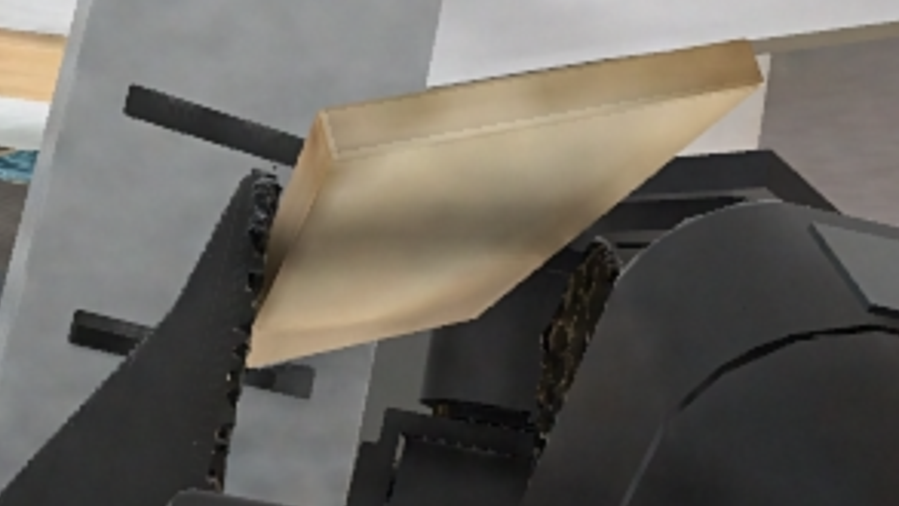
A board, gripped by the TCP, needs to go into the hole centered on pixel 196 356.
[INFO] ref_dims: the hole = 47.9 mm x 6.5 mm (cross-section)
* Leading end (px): [353, 329]
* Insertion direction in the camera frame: [-0.37, 0.09, 0.92]
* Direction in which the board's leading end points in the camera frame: [-0.18, 0.26, 0.95]
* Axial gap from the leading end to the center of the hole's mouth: 18.0 mm
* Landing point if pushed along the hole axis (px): [317, 336]
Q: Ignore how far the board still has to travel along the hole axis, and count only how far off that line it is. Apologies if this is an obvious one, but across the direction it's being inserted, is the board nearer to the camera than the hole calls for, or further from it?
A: further
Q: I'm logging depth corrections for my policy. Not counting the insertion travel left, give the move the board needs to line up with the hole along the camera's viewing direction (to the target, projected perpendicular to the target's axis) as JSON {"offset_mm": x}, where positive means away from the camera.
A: {"offset_mm": -24.6}
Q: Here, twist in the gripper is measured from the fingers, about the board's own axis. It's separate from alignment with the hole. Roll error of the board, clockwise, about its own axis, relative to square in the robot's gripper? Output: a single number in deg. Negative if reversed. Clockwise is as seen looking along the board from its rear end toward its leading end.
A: -24
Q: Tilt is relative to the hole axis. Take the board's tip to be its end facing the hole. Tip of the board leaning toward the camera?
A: No
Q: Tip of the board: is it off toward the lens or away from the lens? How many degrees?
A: Away from the lens, 9°
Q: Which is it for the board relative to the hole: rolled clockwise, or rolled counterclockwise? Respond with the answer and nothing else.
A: Counterclockwise
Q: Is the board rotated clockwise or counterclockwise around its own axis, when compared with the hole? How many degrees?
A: Counterclockwise, 24°
